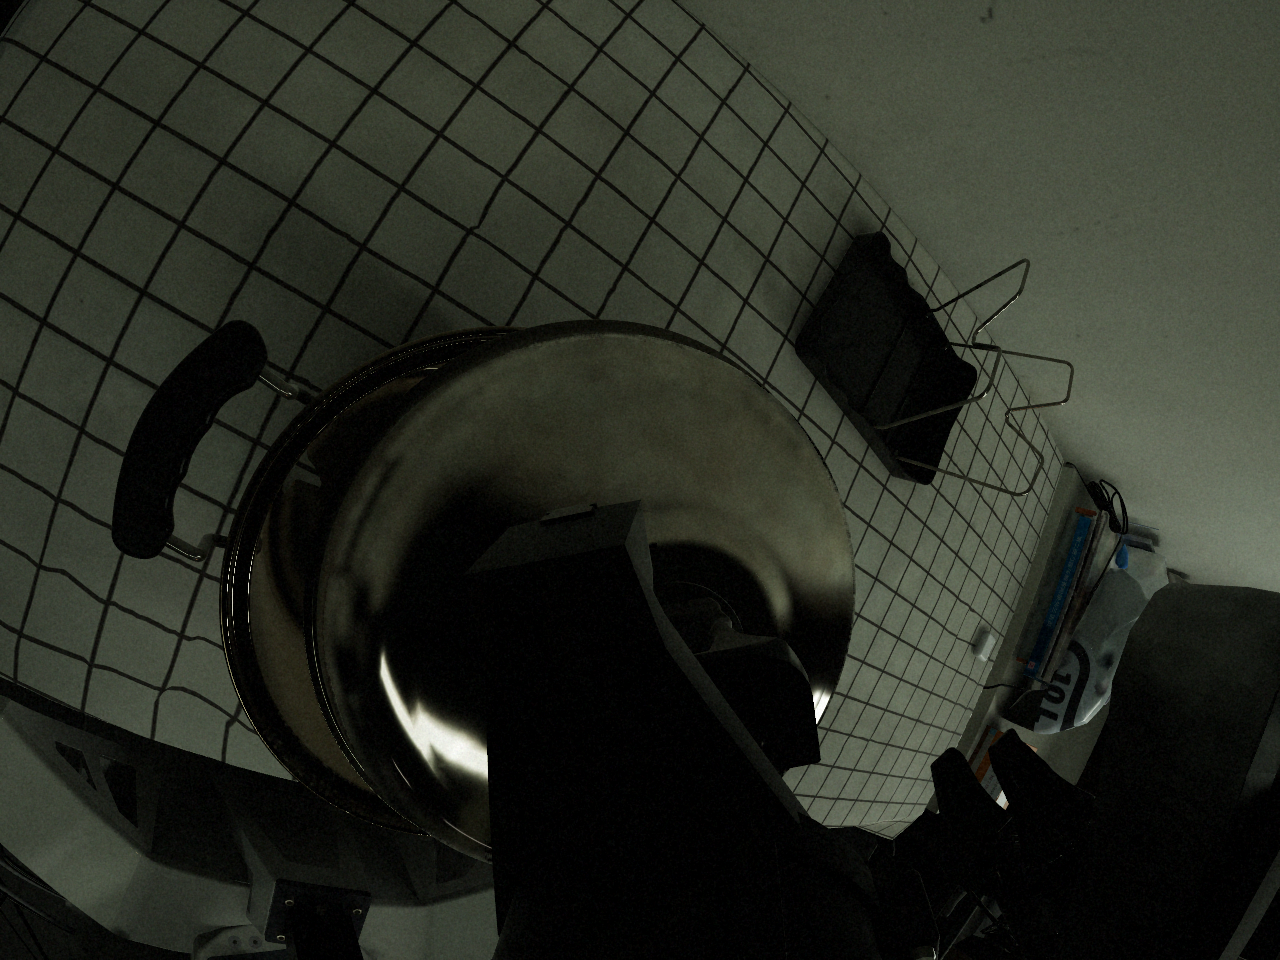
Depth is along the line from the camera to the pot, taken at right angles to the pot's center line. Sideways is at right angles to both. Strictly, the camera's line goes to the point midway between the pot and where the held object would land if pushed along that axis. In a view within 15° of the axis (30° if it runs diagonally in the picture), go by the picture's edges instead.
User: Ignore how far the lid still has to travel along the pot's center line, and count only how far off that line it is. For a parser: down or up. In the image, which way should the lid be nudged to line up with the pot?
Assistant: down
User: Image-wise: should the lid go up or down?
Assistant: Down
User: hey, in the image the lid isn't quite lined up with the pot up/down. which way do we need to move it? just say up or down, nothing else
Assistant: down
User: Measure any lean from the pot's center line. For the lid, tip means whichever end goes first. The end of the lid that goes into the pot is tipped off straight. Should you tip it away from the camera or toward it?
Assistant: toward
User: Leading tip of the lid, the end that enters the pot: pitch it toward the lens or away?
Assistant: Toward the lens
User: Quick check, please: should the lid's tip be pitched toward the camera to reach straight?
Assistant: Yes
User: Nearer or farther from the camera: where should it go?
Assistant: nearer
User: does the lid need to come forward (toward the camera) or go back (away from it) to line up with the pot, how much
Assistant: forward, 12 mm
